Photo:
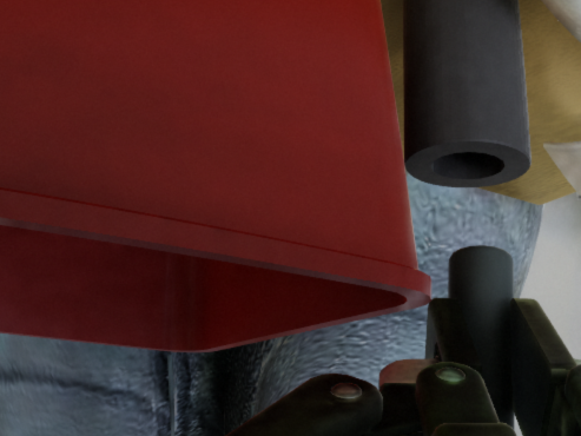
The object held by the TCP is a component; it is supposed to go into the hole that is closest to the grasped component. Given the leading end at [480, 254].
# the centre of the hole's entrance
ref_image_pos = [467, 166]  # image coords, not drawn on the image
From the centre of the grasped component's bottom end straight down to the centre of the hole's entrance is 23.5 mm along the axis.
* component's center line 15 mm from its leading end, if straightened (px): [482, 314]
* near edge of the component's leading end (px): [480, 242]
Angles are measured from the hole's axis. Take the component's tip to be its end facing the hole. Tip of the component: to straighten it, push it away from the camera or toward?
Toward
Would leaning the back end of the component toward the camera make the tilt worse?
Yes
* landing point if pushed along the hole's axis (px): [478, 166]
